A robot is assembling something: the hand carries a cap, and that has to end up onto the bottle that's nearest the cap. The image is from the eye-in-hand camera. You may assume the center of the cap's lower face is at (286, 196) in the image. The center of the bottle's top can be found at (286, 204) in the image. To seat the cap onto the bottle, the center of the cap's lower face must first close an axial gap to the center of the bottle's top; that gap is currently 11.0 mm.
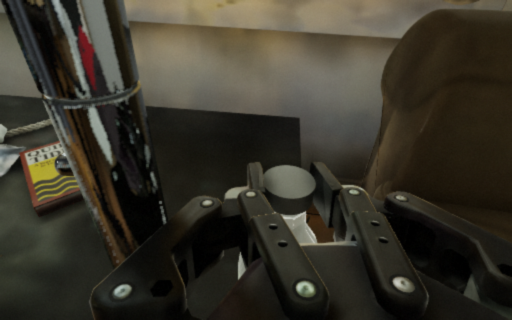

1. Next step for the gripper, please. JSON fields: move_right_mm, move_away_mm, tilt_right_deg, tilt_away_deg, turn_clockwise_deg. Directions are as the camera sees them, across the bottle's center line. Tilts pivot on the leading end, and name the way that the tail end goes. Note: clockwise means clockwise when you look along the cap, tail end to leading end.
{"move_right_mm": 0.6, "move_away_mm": 4.8, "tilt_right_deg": 0, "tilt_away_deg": -1, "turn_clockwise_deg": 0}
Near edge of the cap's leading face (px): (284, 214)
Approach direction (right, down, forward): [-0.03, 0.82, 0.58]
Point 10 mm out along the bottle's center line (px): (288, 192)
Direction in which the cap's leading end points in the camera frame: [-0.03, 0.82, 0.56]
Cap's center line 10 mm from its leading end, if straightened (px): (288, 183)
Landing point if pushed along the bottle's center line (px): (285, 210)
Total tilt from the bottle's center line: 1 degree
